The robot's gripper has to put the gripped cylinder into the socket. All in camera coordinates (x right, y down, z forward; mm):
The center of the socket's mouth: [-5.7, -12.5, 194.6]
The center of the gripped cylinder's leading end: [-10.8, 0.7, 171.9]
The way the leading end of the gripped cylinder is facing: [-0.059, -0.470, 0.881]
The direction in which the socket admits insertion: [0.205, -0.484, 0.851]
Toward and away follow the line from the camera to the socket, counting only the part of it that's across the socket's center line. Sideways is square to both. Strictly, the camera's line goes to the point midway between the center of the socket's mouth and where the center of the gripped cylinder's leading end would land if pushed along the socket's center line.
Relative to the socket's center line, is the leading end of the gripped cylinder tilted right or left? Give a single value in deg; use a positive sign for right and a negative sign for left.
-13
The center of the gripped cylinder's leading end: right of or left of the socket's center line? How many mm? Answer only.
right, 0.4 mm
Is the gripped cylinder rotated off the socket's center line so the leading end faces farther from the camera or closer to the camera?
farther
